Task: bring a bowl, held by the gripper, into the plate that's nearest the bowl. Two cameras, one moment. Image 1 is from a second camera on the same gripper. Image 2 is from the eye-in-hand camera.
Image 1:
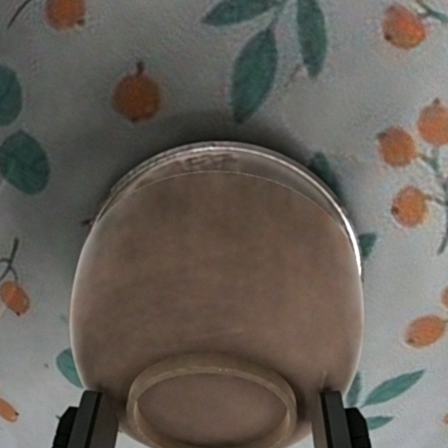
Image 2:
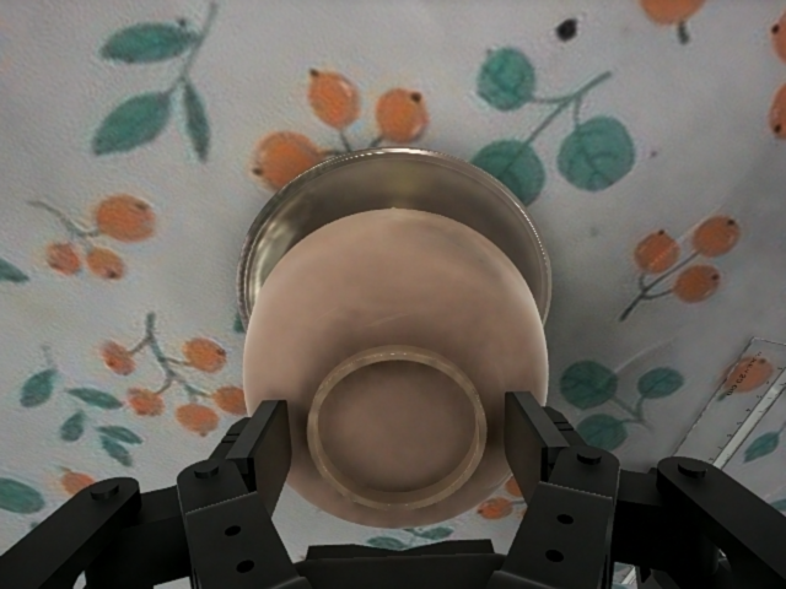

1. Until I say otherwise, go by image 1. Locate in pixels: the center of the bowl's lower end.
(217, 306)
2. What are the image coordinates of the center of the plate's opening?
(220, 290)
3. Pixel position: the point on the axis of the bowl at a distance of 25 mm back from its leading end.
(215, 348)
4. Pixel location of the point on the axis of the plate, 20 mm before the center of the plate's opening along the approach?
(218, 309)
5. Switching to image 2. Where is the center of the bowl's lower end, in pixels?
(395, 355)
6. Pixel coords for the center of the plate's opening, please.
(394, 306)
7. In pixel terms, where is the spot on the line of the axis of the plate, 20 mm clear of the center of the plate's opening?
(394, 330)
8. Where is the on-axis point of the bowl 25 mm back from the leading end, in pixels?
(395, 383)
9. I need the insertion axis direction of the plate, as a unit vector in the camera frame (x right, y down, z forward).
[-0.01, -0.49, 0.87]
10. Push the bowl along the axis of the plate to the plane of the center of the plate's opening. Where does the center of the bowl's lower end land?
(394, 317)
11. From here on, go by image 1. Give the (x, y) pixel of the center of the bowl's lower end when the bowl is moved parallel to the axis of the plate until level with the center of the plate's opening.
(220, 279)
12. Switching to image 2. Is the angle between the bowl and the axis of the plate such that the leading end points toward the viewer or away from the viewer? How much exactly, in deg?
13° away
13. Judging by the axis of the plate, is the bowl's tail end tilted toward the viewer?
Yes
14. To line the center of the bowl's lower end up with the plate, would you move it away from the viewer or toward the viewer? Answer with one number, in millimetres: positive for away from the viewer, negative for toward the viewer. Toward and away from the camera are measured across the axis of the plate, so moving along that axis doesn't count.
-6
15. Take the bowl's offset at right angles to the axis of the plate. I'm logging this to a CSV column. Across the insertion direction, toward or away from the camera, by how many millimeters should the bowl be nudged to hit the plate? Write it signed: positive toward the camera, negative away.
6
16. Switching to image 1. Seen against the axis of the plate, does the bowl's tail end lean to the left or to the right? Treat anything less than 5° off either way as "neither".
neither
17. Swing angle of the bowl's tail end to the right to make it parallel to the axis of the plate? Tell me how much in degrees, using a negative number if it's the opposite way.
-1
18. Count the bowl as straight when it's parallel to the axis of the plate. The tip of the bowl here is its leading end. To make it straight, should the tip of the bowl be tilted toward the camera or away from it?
The tip should be tilted 13° away from the camera.
